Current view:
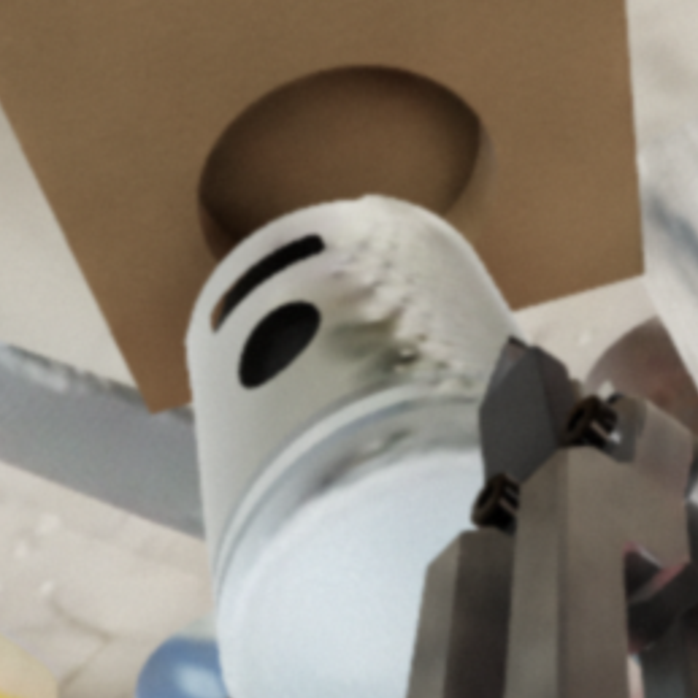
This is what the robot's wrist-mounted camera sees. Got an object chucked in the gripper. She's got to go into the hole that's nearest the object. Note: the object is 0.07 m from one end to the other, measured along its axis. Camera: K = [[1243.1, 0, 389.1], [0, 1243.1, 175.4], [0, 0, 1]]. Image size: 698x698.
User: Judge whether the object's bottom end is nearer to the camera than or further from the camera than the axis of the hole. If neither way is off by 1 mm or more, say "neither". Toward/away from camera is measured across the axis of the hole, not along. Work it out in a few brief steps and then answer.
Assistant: Leading end at [344, 335], hole at [351, 197]
Gap along the axis ≈ 22.1 mm
Pushed straight in, it lands at [324, 254]
Its miss has a component of 47.6 px further from the camera
Scale that way ≈ 3.97 px/mm
Offset = 47.6 / 3.97 = 12.0 mm
Answer: further
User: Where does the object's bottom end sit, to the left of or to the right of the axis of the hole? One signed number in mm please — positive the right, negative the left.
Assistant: -7.6
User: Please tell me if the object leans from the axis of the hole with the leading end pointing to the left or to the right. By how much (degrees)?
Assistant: 3° left
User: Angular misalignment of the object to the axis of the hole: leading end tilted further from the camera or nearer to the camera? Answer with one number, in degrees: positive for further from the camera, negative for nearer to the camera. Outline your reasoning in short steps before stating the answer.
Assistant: Leading end at [344, 335]
50 mm back along its center line: [408, 526]
If it were straight, that would be at [403, 575]
The difference has a component of 39.1 px nearer to the camera
At about 4.0 px/mm, that's 39.1 / 4.0 = 9.8 mm
Its back end leans asin(9.8 / 50) = 11° that way, so its leading end points further from the camera
Answer: 11
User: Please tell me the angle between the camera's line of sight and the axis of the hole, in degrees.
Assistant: 40
